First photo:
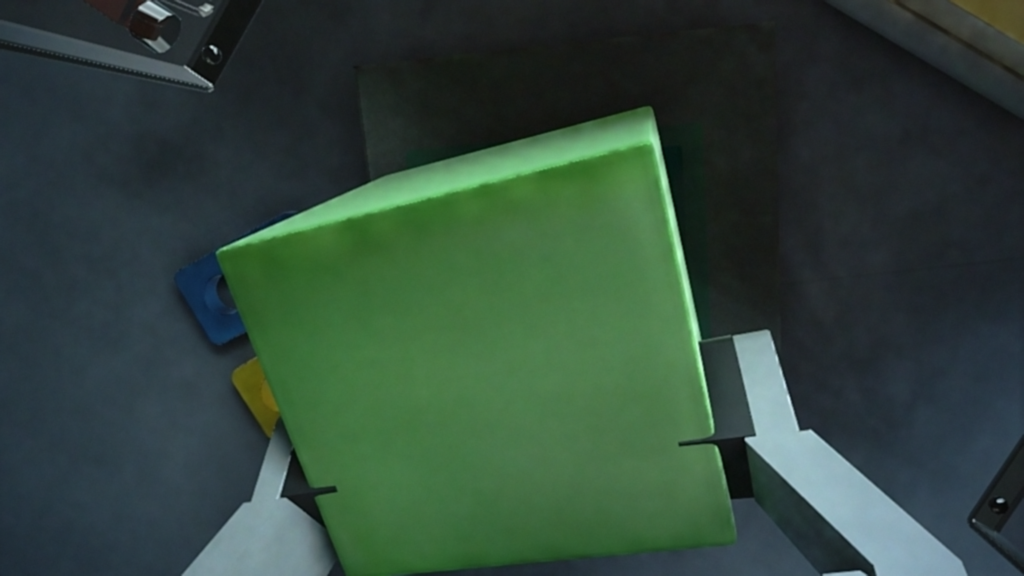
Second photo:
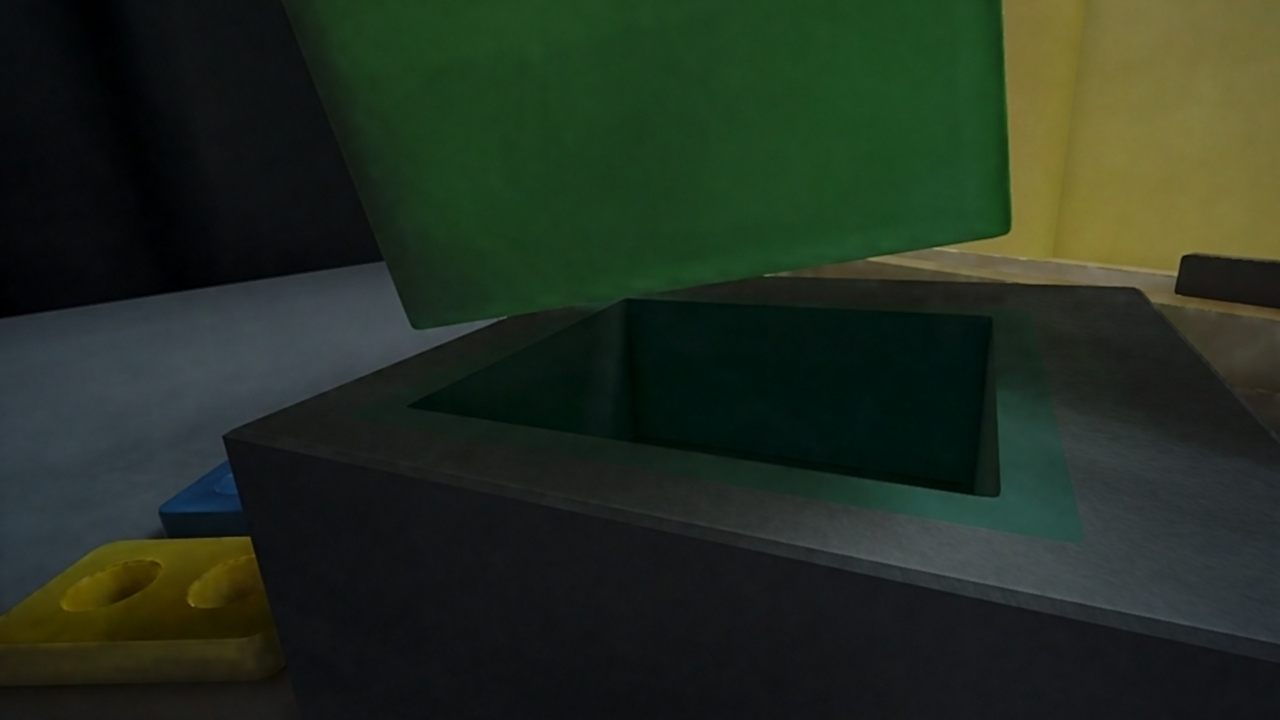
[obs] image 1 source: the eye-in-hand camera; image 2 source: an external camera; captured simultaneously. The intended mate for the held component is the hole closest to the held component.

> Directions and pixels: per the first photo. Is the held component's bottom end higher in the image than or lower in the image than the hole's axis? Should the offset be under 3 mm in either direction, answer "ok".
Higher
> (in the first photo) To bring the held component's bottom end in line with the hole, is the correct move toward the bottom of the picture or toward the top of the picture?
Down
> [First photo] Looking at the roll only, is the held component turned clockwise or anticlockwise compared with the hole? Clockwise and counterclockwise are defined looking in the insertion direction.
Anticlockwise
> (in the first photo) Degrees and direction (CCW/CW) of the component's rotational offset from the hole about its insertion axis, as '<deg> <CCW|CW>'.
9 CCW
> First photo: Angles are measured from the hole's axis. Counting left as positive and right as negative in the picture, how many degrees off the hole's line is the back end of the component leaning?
7°
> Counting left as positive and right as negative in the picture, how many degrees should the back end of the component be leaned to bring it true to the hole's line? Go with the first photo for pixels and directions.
-7°
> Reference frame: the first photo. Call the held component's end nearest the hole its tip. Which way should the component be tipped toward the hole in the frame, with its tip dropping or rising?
dropping
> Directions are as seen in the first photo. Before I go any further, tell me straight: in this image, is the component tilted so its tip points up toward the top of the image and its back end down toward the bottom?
Yes
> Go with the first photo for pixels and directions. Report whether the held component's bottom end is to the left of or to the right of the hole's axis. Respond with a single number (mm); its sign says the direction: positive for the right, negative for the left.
-4.2
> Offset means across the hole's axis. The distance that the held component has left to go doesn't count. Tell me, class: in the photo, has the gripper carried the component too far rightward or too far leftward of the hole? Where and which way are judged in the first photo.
It has carried it too far leftward.
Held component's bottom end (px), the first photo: (542, 265)
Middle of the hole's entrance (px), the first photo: (561, 272)
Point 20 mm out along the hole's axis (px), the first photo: (561, 287)
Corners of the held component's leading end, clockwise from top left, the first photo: (382, 176), (651, 104), (704, 355), (453, 396)
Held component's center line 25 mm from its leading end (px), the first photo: (522, 304)
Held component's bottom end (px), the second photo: (713, 225)
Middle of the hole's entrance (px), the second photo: (733, 356)
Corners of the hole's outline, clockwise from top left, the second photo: (402, 407), (625, 298), (992, 315), (1001, 499)
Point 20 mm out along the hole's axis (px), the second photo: (730, 197)
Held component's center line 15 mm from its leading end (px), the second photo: (688, 106)
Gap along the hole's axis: 16.1 mm
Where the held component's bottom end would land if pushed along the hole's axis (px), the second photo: (716, 344)
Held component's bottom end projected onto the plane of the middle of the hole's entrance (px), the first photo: (544, 255)
